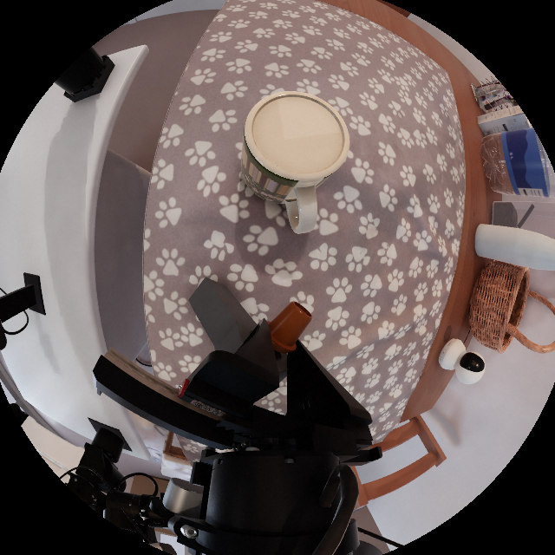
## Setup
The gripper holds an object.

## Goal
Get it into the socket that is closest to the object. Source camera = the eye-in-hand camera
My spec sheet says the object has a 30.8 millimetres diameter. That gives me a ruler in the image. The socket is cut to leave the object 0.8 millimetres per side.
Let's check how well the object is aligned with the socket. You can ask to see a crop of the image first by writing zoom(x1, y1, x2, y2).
zoom(230, 310, 330, 410)
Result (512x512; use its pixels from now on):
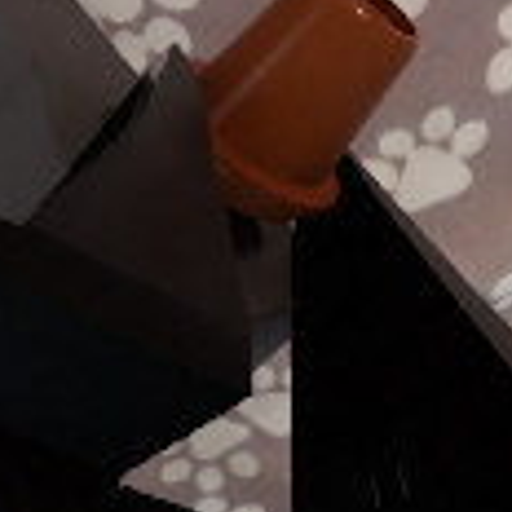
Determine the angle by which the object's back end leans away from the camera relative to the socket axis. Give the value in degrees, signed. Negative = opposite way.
-5.6
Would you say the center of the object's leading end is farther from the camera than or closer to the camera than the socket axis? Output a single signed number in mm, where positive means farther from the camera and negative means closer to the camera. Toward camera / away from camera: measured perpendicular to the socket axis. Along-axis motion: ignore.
-3.6
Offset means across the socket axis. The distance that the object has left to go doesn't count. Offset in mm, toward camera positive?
3.6 mm
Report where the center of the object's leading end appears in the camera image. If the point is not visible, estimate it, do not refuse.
[230, 161]
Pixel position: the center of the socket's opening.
[183, 180]
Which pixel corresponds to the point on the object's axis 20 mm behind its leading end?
[316, 63]
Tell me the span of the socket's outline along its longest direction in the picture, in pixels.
212
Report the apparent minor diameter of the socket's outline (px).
73
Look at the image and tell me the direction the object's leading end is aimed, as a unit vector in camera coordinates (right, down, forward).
[-0.61, 0.78, 0.16]
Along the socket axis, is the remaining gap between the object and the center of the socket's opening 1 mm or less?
No
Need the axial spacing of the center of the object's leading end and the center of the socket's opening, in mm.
8.5
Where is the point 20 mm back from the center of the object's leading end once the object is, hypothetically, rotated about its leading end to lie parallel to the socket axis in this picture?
[320, 63]
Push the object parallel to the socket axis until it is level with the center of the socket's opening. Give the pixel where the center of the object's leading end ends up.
[192, 200]
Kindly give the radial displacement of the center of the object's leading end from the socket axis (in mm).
4.7
